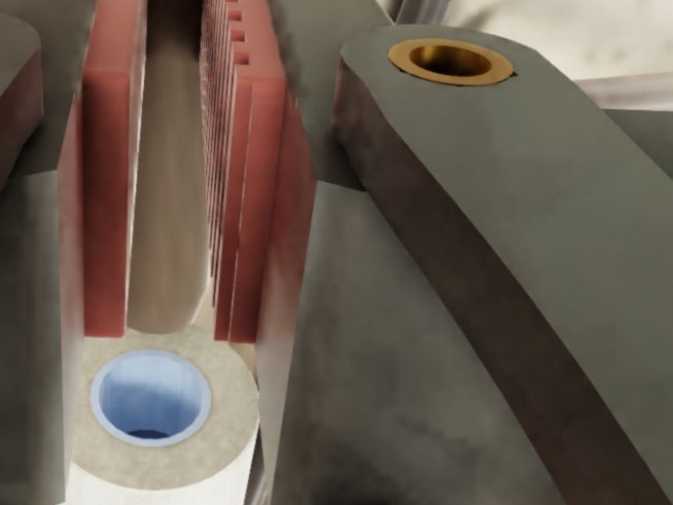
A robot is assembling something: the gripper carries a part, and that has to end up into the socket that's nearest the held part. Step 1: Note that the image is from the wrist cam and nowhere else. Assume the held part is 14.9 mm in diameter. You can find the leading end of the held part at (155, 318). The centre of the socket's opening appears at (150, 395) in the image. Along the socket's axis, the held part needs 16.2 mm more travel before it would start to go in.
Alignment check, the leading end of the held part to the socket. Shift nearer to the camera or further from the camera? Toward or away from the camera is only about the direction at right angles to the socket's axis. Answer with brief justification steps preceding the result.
Leading end at (155, 318), socket at (150, 395)
Gap along the axis ≈ 16.2 mm
Pushed straight in, it lands at (151, 386)
Its miss has a component of 9.7 px further from the camera
Scale that way ≈ 4.92 px/mm
Offset = 9.7 / 4.92 = 2.0 mm
So: nearer
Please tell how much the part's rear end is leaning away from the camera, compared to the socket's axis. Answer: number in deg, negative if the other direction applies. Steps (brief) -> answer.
If it were straight, the part would be seen about 43° from end-on
It's seen about 58° from end-on
Its rear end leans 58 - 43 = 15° further from the camera, so its leading end points nearer to the camera
So: +15
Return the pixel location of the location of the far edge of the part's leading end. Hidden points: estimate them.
(156, 297)
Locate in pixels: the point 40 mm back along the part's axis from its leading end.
(170, 60)
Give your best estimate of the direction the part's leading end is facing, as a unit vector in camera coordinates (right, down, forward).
[-0.04, 0.90, 0.44]
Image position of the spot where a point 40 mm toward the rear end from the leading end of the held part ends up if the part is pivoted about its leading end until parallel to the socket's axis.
(169, 95)
